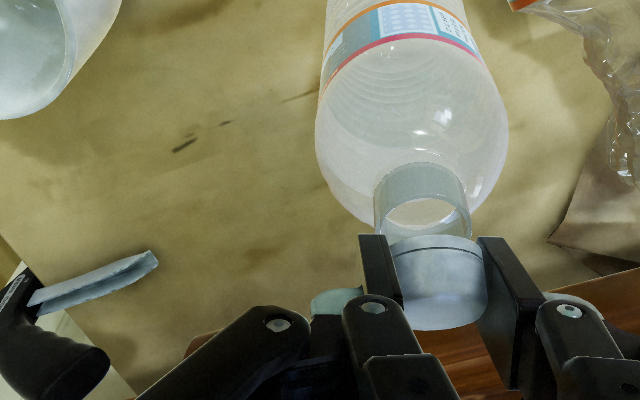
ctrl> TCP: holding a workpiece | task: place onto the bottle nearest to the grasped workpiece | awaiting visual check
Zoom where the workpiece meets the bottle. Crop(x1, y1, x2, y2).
crop(330, 150, 520, 340)
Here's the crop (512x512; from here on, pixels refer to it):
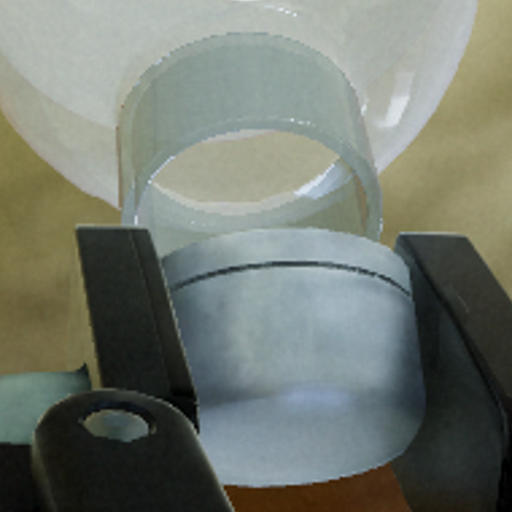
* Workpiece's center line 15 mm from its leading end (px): (283, 439)
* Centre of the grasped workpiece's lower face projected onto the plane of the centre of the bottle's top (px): (257, 224)
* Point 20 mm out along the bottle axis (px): (271, 360)
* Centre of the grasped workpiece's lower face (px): (266, 289)
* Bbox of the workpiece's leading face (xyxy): [126, 225, 409, 346]
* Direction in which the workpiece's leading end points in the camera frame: [-0.01, -0.86, 0.51]
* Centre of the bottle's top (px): (252, 224)
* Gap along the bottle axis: 10.2 mm
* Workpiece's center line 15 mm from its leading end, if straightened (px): (282, 399)

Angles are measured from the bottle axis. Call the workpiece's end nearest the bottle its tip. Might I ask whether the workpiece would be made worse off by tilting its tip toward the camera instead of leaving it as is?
Yes

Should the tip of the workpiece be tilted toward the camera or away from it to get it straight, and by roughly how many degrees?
Away from the camera, 25°
